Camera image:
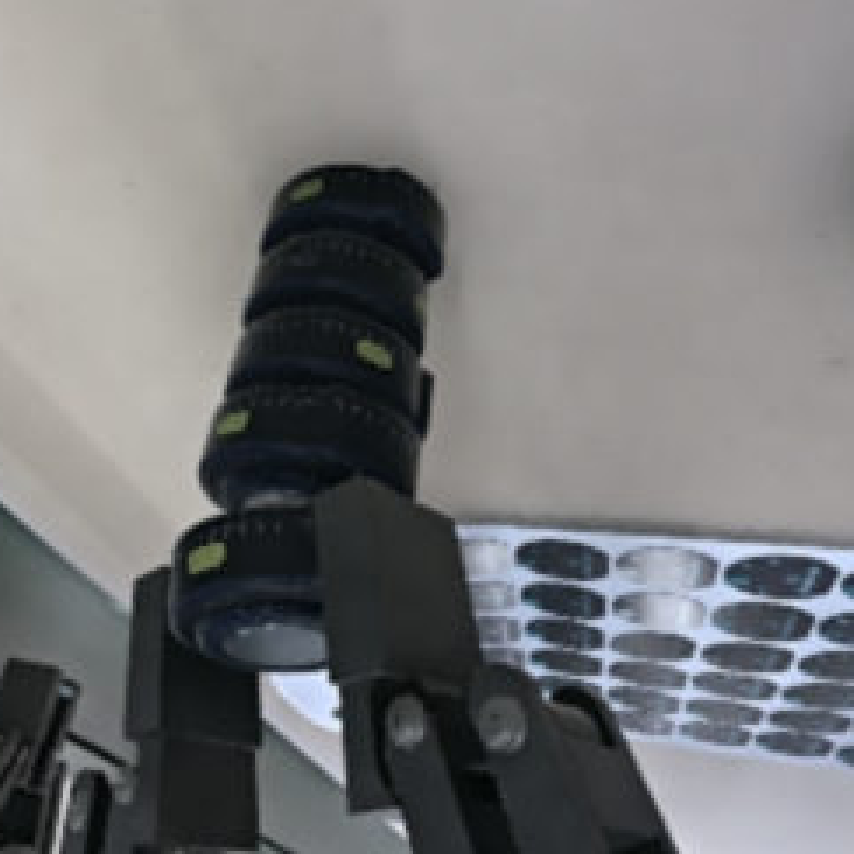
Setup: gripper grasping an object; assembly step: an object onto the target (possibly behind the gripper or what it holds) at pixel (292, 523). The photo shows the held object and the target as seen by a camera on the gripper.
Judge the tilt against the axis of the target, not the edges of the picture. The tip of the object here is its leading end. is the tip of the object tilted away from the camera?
yes

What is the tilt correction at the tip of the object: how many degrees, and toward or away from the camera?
4° toward the camera

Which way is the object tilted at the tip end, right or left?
Left
